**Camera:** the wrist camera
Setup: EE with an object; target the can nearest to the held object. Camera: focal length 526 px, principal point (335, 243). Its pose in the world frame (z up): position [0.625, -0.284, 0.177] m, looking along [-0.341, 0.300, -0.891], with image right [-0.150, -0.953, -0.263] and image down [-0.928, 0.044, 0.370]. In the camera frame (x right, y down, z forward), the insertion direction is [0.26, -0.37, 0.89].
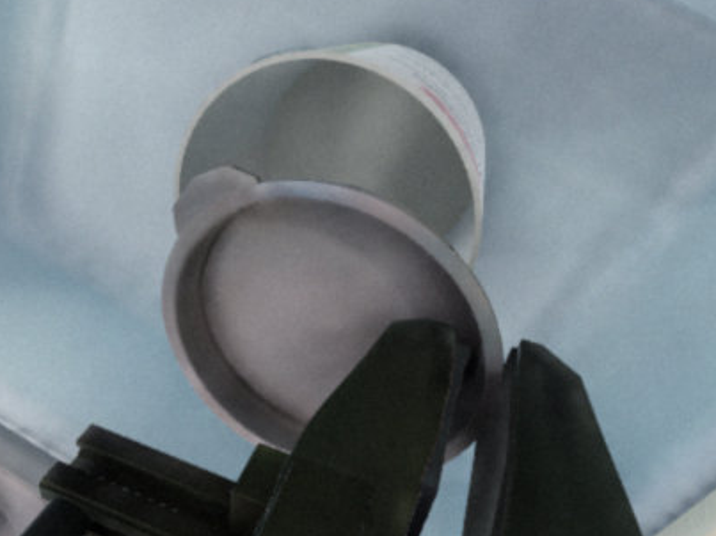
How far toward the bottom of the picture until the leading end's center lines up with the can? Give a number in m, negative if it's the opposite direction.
-0.020
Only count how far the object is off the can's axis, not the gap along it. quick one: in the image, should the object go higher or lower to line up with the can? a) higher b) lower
a
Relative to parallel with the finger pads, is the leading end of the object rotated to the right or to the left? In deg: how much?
0.8° left
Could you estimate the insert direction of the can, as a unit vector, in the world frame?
[0.00, 0.00, -1.00]
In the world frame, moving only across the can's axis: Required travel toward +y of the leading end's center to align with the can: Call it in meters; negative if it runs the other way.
0.001
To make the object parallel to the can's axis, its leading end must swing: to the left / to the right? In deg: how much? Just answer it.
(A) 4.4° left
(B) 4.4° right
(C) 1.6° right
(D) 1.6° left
D
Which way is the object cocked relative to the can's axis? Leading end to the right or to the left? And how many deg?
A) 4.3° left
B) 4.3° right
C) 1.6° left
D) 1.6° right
D
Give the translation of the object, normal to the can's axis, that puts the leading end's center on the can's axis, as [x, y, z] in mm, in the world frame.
[20.3, 1.5, 0.0]
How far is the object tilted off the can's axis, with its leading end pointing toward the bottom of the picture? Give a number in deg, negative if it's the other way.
-3.5
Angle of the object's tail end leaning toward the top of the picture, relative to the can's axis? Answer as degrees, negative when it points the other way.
-3.5
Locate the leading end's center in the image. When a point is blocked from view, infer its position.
(334, 319)
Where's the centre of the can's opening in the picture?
(317, 220)
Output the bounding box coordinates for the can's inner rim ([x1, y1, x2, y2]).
[179, 59, 472, 351]
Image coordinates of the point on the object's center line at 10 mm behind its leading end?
(319, 348)
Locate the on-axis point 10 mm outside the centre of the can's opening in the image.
(300, 238)
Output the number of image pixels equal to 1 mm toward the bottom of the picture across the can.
4.8
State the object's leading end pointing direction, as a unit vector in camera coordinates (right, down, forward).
[0.29, -0.42, 0.86]
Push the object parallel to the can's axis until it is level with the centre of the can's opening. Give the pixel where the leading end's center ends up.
(339, 311)
